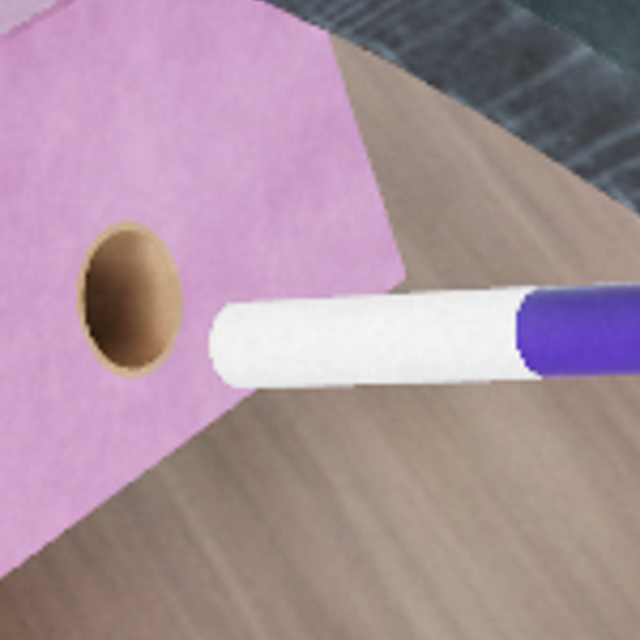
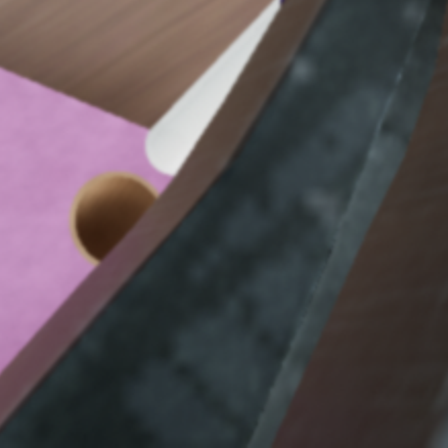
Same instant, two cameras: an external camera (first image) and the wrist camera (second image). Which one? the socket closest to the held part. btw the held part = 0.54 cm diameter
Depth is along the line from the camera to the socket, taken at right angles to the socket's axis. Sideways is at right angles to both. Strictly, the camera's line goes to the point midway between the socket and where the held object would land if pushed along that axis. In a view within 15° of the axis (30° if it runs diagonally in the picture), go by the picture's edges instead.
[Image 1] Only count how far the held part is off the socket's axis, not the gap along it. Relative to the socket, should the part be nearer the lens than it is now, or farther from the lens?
Nearer

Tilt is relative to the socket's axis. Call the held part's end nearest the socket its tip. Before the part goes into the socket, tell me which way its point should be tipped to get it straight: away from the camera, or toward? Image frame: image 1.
Toward

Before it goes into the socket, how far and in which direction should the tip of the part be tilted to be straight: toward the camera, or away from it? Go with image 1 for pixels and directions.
5.1° toward the camera

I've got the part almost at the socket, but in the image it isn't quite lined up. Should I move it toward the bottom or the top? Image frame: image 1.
top

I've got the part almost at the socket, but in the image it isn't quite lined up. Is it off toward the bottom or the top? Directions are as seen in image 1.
bottom
